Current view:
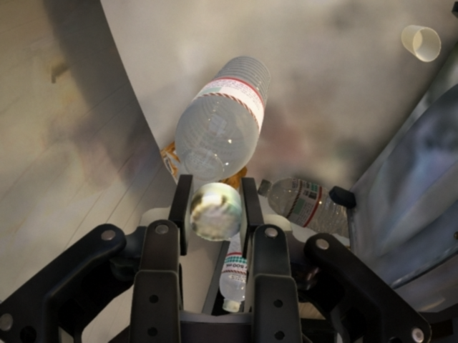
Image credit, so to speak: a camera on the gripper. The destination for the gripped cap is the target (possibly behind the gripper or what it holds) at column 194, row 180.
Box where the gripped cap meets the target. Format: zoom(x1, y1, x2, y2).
zoom(140, 80, 320, 260)
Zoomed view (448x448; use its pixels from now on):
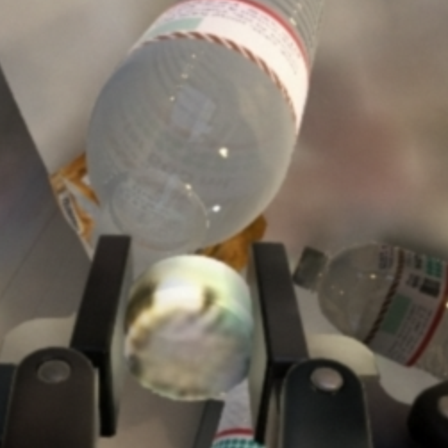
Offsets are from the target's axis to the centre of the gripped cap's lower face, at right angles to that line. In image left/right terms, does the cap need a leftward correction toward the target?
Yes
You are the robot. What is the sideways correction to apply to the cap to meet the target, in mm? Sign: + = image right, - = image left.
-16.9 mm
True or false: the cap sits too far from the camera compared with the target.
False
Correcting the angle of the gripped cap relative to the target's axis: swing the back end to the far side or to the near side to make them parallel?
Far side
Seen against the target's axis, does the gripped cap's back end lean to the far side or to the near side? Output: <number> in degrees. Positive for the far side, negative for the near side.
-23
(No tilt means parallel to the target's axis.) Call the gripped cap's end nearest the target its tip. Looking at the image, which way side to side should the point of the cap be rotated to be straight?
Right
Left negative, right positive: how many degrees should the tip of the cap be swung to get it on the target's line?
7°
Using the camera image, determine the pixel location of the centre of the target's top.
[135, 250]
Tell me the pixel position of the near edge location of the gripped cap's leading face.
[211, 258]
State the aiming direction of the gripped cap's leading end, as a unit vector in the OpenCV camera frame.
[-0.03, -0.40, 0.91]
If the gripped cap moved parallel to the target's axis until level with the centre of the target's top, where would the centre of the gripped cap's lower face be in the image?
[213, 247]
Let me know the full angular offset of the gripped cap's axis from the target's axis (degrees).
24
